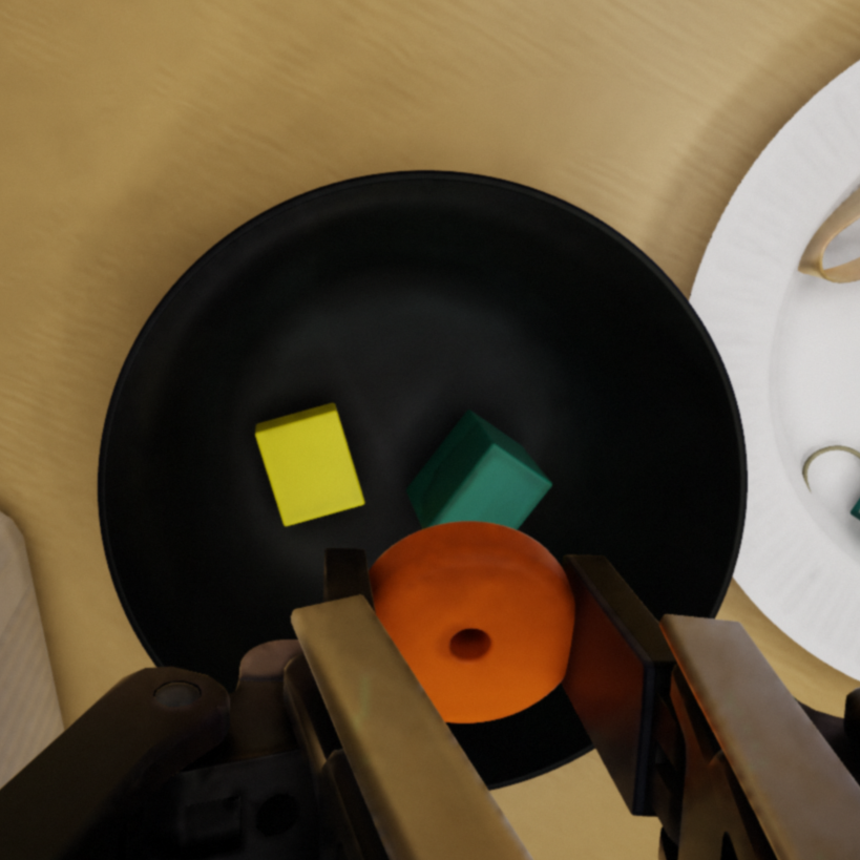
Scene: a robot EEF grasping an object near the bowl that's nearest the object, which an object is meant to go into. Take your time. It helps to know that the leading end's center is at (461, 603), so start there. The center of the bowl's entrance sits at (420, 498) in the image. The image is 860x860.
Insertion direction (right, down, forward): [0.02, -0.12, 0.99]
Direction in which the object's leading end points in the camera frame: [0.01, -0.40, 0.92]
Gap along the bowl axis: 89 mm
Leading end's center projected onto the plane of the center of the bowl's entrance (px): (410, 453)

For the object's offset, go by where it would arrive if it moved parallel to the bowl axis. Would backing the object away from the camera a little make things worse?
No

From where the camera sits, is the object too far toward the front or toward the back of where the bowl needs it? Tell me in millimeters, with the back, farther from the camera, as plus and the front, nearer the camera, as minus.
-12 mm

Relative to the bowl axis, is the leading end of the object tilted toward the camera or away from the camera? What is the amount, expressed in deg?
15.6° toward

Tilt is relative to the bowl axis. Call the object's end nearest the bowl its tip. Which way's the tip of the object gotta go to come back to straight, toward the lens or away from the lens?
Away
